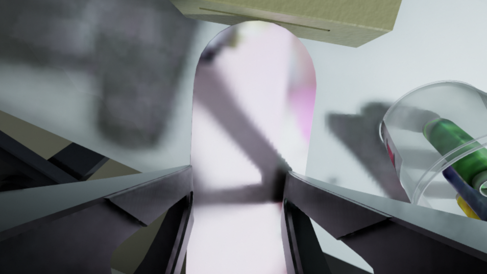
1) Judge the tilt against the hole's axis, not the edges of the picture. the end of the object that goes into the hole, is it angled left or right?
left
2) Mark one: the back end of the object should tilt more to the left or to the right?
left
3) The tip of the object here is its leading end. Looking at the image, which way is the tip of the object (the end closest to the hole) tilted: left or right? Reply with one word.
left
